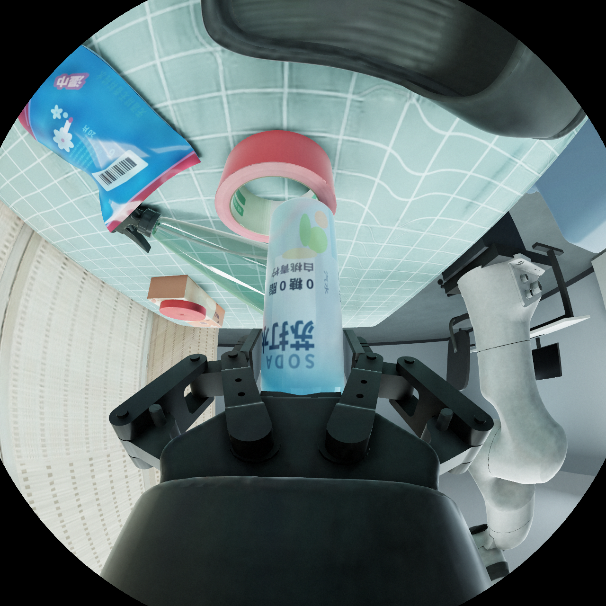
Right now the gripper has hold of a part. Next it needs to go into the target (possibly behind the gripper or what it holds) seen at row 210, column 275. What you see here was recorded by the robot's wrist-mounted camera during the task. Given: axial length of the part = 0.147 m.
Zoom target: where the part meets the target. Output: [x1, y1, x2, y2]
[210, 50, 570, 410]
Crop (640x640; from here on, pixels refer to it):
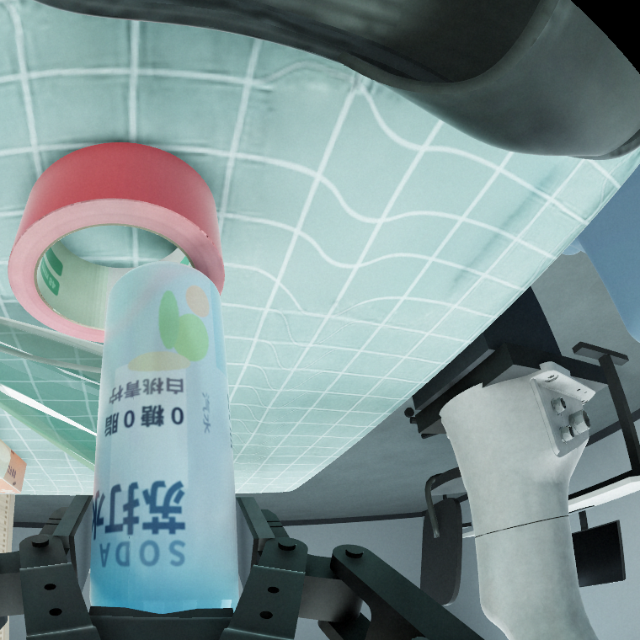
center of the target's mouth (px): (115, 285)
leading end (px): (164, 292)
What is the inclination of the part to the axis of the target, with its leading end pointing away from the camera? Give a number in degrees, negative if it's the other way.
1.2
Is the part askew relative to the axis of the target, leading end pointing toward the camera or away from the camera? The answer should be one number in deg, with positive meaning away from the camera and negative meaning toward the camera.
1.2
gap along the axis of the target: 3 mm
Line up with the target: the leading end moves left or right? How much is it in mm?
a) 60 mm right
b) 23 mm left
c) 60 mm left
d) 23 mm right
b
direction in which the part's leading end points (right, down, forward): [0.00, -0.94, 0.35]
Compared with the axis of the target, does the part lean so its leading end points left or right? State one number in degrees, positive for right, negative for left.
0.6
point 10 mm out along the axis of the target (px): (114, 301)
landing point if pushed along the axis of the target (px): (164, 288)
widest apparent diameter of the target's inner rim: 158 px
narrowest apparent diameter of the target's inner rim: 104 px
